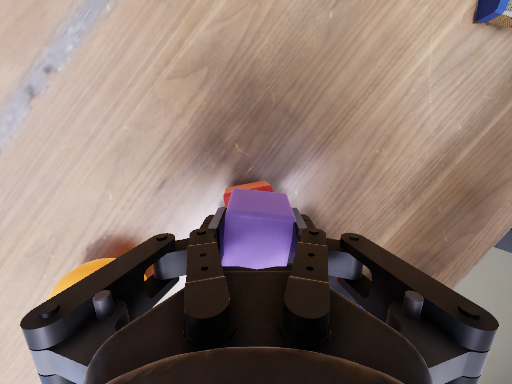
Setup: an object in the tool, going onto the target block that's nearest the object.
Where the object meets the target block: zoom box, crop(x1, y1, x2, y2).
crop(180, 150, 290, 260)
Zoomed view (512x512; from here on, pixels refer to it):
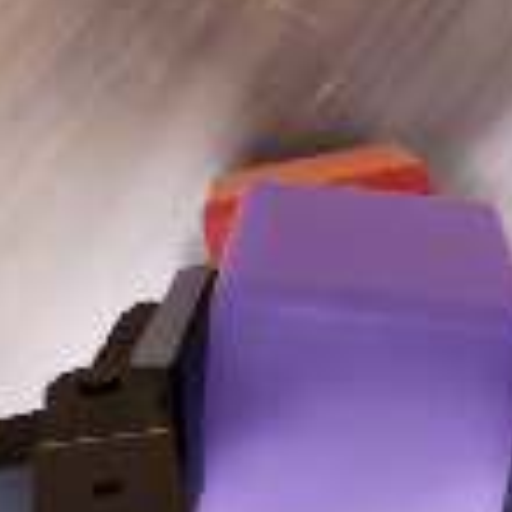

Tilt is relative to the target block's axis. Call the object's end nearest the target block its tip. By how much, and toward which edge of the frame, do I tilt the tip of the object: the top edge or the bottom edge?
12° toward the bottom edge

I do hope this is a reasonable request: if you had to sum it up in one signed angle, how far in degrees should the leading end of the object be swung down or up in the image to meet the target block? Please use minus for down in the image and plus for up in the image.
-12°

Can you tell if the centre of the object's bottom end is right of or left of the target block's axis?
Right
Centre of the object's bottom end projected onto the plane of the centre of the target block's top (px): (352, 285)
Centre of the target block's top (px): (335, 296)

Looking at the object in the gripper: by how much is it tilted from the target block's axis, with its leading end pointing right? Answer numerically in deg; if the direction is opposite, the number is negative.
5

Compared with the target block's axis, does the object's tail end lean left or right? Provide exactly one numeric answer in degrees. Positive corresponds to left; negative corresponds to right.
5

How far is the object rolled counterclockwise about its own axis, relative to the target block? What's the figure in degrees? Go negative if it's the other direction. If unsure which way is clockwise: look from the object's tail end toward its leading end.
-17

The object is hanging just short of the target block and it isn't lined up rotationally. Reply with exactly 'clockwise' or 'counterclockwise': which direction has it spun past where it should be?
clockwise

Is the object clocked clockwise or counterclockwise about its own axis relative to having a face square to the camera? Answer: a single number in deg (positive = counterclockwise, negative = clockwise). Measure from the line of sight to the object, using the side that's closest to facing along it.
-8

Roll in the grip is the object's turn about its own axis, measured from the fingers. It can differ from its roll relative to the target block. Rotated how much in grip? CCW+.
-7°

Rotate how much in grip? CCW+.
+7°
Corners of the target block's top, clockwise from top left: (199, 209), (426, 164), (465, 380), (247, 426)
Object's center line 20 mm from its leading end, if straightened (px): (370, 334)
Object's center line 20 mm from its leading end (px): (358, 361)

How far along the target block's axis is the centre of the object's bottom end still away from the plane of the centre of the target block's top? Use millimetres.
Can't tell exactly from nearly end-on: probably 0 to 19 mm. A look from the side would settle it.

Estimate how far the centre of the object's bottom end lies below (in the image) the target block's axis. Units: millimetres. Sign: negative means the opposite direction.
-2.0

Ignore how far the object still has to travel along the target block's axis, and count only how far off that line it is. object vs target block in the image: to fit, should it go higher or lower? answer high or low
low
